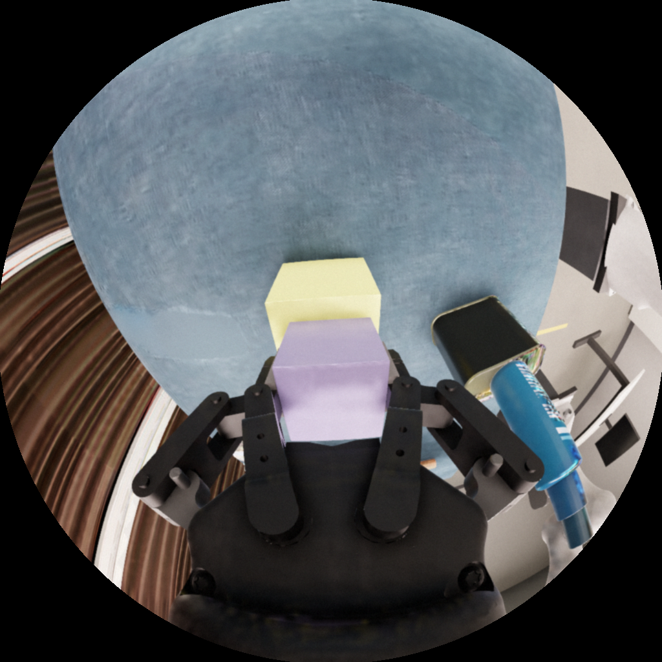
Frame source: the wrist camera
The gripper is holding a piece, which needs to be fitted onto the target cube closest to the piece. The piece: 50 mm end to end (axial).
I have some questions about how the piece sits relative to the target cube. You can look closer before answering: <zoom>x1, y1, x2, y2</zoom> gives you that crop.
<zoom>170, 230, 420, 480</zoom>
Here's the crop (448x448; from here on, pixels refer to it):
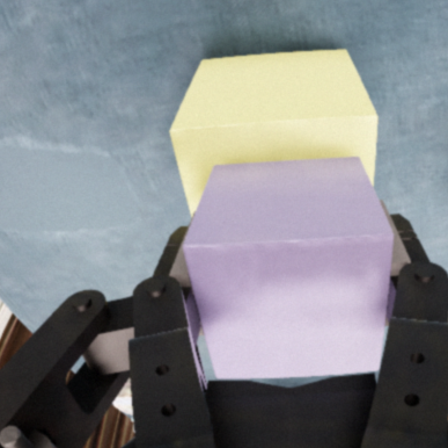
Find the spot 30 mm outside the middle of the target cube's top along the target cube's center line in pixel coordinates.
(281,265)
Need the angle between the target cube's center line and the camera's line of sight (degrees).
39.9
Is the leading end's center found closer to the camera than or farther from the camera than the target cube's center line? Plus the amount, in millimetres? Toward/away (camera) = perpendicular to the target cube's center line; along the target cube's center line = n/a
3.0 mm farther
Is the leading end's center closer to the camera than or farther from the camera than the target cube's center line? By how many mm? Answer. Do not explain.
3.0 mm farther
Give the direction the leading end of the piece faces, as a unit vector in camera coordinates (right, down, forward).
[-0.01, -0.42, 0.91]
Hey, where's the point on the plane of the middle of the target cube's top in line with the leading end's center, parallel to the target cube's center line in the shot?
(289,210)
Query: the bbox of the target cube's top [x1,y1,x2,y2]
[167, 115, 379, 271]
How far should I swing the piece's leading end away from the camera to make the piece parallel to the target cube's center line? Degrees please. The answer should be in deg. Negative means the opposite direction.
-11.8
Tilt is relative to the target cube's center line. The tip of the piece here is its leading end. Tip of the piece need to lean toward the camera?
Yes
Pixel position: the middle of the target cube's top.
(280,204)
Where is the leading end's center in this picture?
(290,223)
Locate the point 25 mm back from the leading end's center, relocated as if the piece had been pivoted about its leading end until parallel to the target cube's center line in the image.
(292,276)
